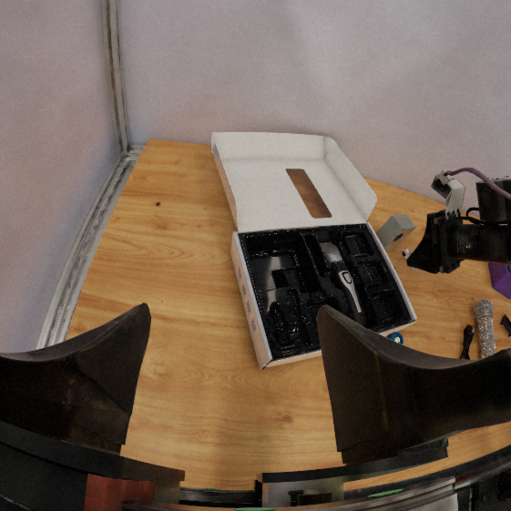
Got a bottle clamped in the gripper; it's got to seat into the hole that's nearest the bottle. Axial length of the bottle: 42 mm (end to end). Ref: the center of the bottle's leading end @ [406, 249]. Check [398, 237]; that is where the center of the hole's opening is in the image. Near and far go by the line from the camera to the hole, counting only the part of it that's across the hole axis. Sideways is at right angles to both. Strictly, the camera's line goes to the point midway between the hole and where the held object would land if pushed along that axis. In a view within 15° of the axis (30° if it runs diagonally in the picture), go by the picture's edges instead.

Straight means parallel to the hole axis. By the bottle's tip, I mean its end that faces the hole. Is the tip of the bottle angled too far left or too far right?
Too far right
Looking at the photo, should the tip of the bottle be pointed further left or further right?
It should be pointed further left.
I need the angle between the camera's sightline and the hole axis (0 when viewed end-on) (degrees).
75
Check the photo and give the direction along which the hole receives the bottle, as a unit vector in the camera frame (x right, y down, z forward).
[-0.38, -0.81, 0.44]
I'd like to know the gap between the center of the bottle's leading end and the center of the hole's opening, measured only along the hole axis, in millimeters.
31.7
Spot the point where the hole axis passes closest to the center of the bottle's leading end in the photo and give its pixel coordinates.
[407, 250]
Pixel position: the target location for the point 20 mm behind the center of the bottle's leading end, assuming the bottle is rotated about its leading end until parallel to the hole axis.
[411, 258]
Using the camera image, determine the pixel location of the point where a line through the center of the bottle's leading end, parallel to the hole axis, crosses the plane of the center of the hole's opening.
[396, 236]
